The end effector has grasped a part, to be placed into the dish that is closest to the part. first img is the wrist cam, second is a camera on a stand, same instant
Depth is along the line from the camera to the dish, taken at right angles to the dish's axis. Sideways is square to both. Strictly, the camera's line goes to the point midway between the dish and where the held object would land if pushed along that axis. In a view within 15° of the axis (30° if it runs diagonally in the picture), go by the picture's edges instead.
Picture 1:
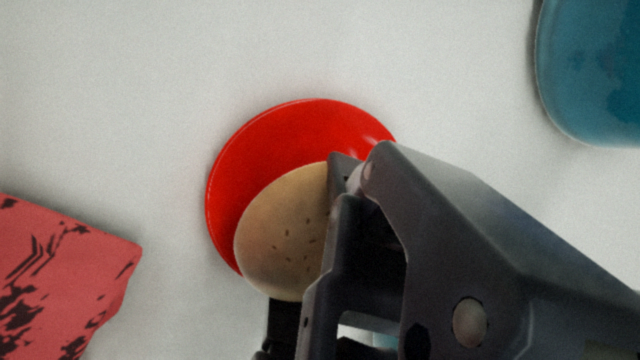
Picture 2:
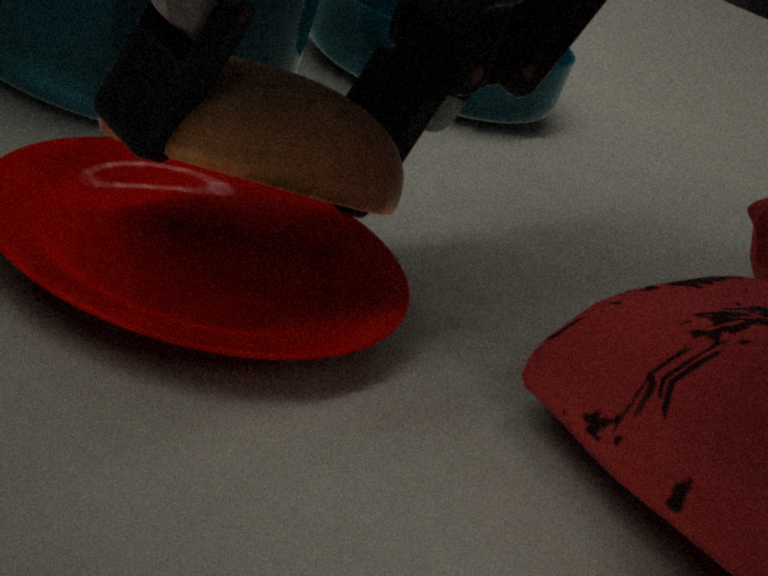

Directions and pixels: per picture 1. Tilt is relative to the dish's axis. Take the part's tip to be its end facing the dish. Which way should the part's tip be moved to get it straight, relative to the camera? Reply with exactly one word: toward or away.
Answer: away
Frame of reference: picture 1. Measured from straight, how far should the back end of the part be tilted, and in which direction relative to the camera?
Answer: 19.5°, toward the camera
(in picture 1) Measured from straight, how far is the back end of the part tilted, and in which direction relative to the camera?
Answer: 19.5°, away from the camera
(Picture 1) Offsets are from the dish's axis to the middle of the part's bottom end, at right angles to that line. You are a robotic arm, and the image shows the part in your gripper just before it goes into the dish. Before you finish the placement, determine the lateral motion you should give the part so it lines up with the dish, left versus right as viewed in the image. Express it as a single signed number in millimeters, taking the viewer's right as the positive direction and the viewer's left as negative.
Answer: +4.0 mm
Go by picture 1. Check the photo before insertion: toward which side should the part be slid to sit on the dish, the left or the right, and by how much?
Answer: The right, 4.0 mm
